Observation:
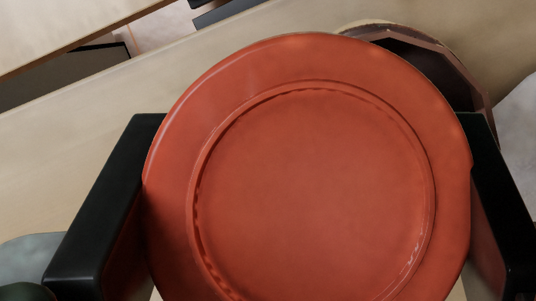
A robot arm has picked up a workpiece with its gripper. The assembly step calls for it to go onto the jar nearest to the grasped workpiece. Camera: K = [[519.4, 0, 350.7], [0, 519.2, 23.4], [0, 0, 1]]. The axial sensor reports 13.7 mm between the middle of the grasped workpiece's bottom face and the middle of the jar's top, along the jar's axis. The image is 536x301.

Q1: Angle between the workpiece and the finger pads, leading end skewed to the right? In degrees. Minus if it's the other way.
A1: -2.0
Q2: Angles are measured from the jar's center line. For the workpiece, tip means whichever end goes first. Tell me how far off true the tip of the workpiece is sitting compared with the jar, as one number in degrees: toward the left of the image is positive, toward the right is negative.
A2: 7.0°
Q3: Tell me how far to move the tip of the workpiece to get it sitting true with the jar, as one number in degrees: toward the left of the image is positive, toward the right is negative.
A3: -7.0°
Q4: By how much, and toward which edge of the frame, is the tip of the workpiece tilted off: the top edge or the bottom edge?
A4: 3.7° toward the bottom edge
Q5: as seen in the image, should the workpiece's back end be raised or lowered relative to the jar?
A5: it should be lowered.
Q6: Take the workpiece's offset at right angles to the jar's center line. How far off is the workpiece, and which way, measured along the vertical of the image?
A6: 3 mm toward the bottom
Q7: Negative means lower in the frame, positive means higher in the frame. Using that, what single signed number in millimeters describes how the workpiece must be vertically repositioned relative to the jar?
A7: +3 mm
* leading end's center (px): (309, 177)
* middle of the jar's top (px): (385, 145)
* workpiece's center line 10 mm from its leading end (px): (310, 191)
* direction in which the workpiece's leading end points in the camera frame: [-0.09, 0.05, 0.99]
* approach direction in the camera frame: [0.03, -0.02, 1.00]
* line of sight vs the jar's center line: 14.3°
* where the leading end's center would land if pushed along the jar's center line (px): (316, 157)
